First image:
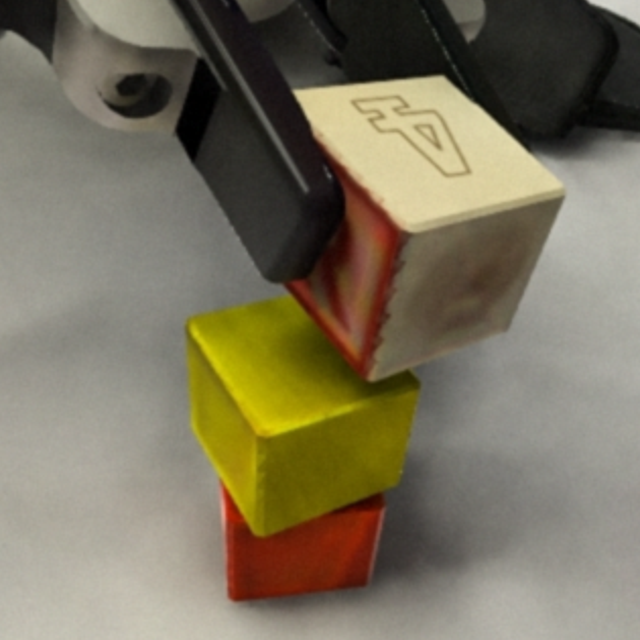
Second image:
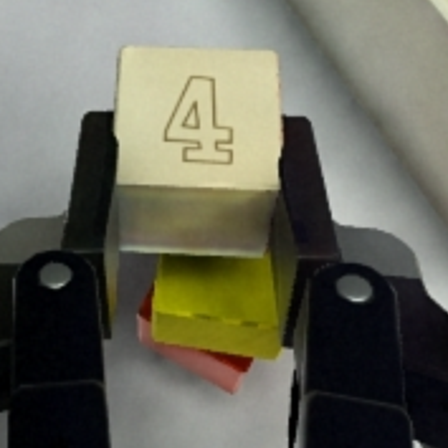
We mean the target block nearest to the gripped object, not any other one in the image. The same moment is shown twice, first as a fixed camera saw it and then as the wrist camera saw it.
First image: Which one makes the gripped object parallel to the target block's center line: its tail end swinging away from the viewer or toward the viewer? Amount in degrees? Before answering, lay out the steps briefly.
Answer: If it were straight, the gripped object would be seen about 53° from end-on
It's seen about 49° from end-on
Its tail end leans 53 - 49 = 4° toward the viewer, so its leading end points away from the viewer
Answer: Away, 4 degrees

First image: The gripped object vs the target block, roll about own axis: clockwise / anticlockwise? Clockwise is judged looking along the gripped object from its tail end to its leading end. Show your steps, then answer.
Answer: Across its leading end, its midline runs from (336, 238) to (444, 358)
Matched to the target block, that would run from (345, 237) to (435, 361)
So it's rolled about 6° anticlockwise
Answer: Anticlockwise

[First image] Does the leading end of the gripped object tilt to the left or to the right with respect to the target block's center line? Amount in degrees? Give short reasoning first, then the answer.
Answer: Leading end at (388, 296)
20 mm back along its center line: (415, 193)
If it were straight, that would be at (406, 186)
The difference has a component of 10.2 px to the right
At about 7.04 px/mm, that's 10.2 / 7.04 = 1.4 mm
Its tail end leans asin(1.4 / 20) = 4° that way, so its leading end points to the left
Answer: Left, 4 degrees
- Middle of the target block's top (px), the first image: (305, 349)
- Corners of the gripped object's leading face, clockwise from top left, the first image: (257, 258), (406, 221), (511, 332), (367, 389)
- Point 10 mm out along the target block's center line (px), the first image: (308, 303)
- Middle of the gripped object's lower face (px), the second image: (191, 189)
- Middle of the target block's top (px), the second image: (231, 252)
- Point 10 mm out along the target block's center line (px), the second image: (235, 236)
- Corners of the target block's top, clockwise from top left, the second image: (170, 177), (307, 196), (297, 334), (150, 310)
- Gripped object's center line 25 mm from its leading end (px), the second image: (196, 122)
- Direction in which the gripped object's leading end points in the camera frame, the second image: [0.06, 0.54, 0.84]
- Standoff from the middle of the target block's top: 14.2 mm
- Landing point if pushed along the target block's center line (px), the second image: (188, 214)
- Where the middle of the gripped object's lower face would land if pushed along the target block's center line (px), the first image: (378, 361)
